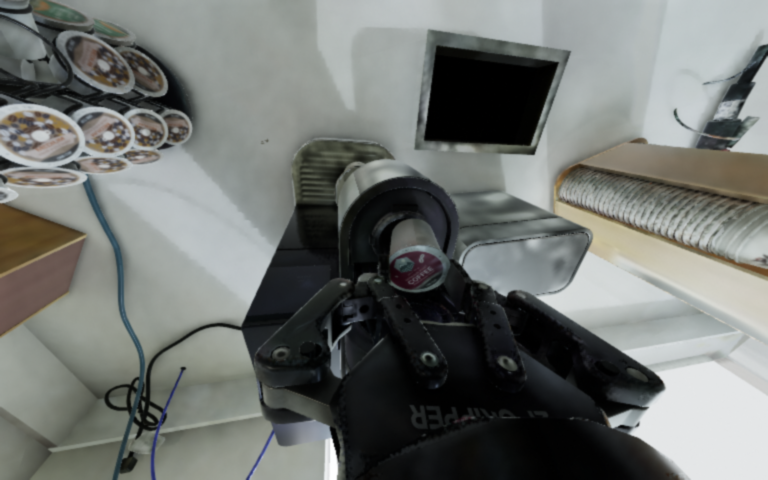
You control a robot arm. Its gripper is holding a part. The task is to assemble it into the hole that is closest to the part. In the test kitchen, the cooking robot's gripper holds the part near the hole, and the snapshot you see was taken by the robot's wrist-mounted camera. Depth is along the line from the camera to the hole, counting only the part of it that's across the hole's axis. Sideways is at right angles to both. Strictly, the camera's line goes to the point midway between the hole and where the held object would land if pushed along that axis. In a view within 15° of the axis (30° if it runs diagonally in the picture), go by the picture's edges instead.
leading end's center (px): [412, 235]
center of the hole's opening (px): [402, 240]
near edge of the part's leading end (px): [403, 220]
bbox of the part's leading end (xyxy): [391, 218, 432, 251]
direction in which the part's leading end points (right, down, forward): [0.02, -0.61, 0.79]
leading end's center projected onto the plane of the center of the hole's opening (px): [410, 232]
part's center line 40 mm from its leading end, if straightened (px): [427, 259]
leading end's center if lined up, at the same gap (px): [404, 243]
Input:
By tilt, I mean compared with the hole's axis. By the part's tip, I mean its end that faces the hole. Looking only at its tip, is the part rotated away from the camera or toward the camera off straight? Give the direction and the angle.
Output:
Toward the camera, 2°
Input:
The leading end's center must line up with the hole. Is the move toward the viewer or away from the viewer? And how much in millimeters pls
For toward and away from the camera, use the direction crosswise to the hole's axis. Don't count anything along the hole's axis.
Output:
away, 3.6 mm
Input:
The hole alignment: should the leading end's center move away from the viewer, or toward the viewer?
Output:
away
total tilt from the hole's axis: 15°
